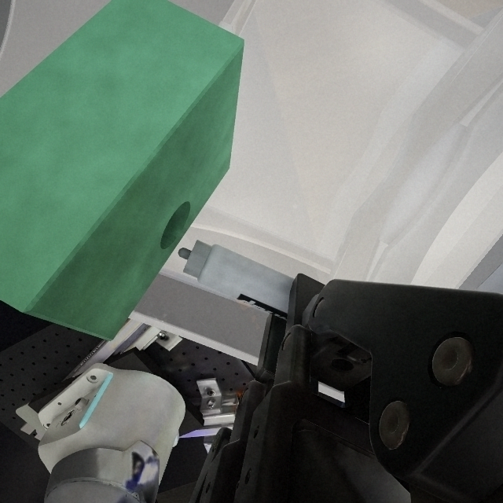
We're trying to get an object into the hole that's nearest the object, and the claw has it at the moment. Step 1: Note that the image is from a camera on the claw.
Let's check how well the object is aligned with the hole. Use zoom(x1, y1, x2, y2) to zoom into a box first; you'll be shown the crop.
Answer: zoom(110, 140, 300, 330)
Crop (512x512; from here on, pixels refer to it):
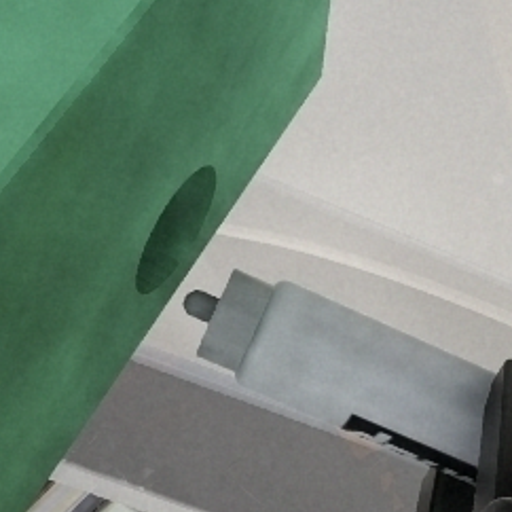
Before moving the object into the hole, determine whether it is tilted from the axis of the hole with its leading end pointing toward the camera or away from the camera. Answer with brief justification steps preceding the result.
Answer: If it were straight, the object would be seen about 76° from end-on
It's seen about 87° from end-on
Its rear end leans 87 - 76 = 11° away from the camera, so its leading end points toward the camera
Answer: Toward
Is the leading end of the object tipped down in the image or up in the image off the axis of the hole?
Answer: Down
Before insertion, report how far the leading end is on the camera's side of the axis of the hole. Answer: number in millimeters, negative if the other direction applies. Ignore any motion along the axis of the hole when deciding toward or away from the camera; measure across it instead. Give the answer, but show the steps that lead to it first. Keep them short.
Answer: Leading end at (184,298), hole at (177,230)
Gap along the axis ≈ 3.6 mm
Pushed straight in, it lands at (163,286)
Its miss has a component of 15.7 px away from the camera
Scale that way ≈ 1.92 px/mm
Offset = 15.7 / 1.92 = 8.2 mm
Answer: -8.2
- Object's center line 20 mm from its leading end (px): (306,351)
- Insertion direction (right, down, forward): [-0.88, -0.48, 0.05]
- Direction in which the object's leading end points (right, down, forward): [-0.90, -0.41, -0.14]
